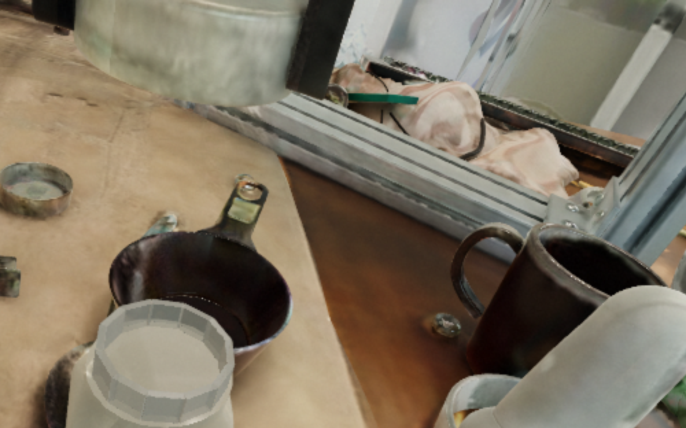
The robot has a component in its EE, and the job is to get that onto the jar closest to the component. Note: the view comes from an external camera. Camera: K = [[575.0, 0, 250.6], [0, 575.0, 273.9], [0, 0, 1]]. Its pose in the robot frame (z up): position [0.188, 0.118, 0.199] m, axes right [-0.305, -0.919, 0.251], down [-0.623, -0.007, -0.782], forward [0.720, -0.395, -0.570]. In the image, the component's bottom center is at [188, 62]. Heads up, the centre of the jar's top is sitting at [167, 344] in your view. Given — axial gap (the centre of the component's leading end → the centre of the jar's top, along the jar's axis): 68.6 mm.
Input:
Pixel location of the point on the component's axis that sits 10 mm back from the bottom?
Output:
[197, 6]

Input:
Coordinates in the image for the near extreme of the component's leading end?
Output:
[175, 102]

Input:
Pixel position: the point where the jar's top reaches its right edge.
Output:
[235, 357]

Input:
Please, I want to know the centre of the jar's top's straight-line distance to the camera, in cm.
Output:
14.7 cm

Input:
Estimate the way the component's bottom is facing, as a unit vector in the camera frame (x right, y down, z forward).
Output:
[-0.23, 0.77, 0.59]

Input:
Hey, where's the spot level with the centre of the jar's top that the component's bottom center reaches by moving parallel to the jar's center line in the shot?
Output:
[137, 329]

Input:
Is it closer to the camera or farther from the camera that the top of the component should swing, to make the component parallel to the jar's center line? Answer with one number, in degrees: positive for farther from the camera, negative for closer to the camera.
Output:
1

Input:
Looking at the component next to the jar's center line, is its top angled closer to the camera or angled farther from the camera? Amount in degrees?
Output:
1° closer

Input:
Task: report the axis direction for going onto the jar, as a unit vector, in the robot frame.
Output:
[0.00, 0.00, -1.00]

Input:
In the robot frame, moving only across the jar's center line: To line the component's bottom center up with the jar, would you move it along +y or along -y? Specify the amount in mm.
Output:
6.6 mm -y

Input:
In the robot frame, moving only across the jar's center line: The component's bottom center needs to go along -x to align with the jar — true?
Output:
yes

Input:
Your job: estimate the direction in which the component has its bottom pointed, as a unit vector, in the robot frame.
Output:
[0.01, -0.02, -1.00]

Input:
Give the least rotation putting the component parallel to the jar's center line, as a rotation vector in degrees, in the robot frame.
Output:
[1, 1, 0]

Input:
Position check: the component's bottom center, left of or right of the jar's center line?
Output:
left

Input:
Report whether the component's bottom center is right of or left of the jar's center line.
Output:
left

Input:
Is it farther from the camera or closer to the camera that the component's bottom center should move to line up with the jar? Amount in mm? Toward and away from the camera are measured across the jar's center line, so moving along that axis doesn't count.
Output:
3.3 mm closer

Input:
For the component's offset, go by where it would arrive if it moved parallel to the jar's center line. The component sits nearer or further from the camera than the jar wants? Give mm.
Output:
Further, 3.3 mm.
